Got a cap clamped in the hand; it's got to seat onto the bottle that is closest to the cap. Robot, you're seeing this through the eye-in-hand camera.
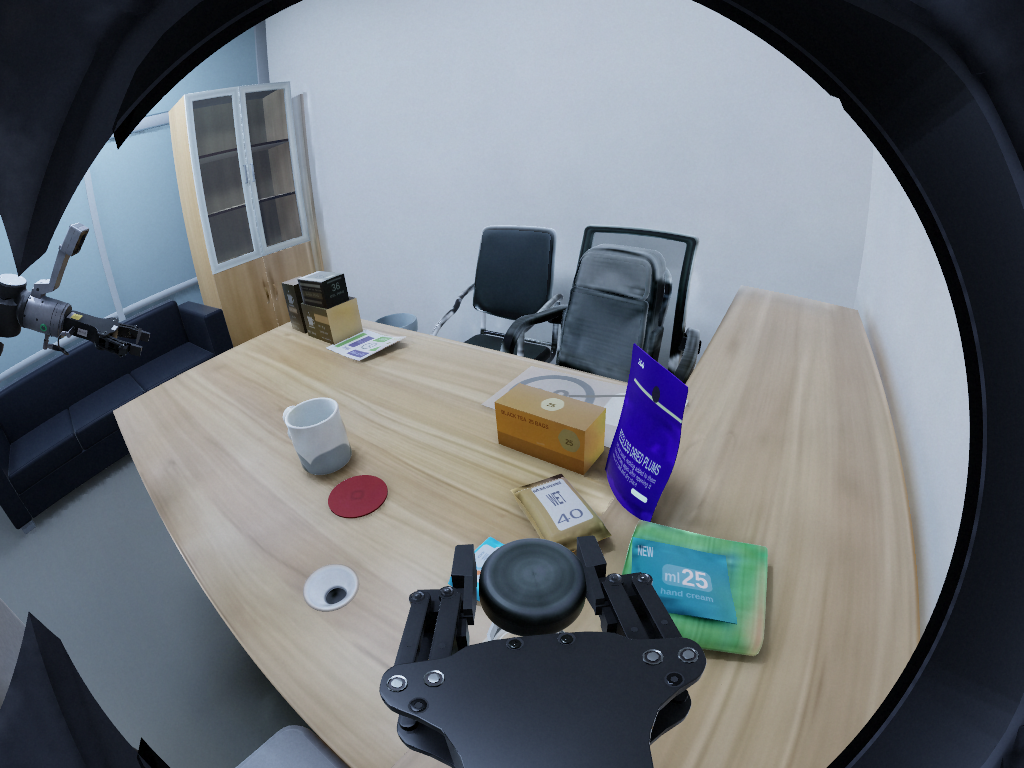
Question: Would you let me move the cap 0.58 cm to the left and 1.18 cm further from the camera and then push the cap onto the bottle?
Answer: No. Swing the cap's rear end 4° to the left, pivoting on its lower end. Then make that move, and push it straight on.

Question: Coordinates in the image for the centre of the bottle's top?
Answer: [522, 635]

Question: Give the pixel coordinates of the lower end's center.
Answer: [532, 593]

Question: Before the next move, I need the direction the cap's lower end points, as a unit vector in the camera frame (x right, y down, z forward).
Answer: [-0.01, 0.88, 0.48]

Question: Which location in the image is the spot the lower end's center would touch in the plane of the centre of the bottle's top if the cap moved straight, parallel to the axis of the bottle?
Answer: [536, 654]

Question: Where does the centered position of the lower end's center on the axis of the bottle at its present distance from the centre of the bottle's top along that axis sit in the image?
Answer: [515, 571]
